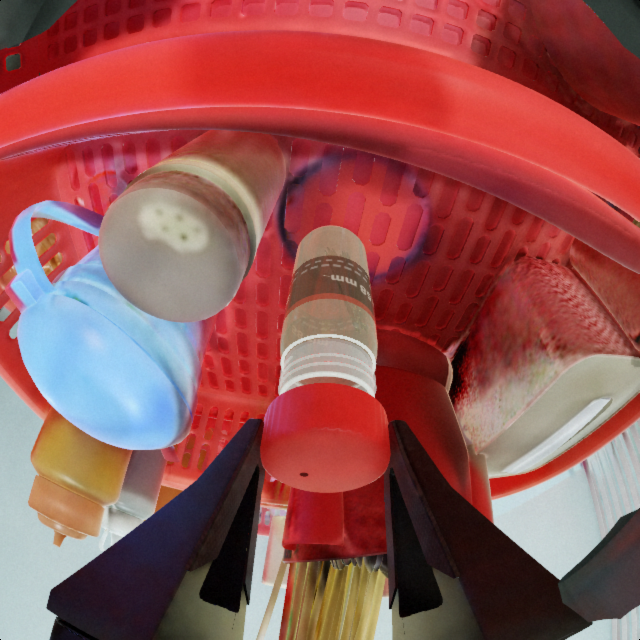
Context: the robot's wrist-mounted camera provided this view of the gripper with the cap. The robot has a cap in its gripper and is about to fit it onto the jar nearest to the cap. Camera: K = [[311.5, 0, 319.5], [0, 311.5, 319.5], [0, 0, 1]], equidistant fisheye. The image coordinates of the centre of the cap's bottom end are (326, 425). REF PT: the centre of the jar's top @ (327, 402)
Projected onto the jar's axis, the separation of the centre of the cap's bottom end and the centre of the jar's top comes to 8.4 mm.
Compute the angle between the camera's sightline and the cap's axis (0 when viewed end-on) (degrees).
52
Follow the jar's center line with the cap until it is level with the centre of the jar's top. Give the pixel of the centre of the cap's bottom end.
(326, 405)
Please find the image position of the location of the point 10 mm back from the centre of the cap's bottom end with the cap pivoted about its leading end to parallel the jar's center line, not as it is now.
(325, 452)
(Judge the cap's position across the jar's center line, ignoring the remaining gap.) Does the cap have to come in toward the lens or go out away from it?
in
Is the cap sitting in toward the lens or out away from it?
out
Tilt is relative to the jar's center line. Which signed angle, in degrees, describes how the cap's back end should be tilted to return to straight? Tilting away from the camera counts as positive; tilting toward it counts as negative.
+11°
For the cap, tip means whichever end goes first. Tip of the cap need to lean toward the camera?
Yes
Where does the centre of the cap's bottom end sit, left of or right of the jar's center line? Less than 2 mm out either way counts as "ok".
ok
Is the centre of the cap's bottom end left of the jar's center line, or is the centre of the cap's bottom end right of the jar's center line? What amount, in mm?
0.0 mm
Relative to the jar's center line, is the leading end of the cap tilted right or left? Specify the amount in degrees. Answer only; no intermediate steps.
1° left
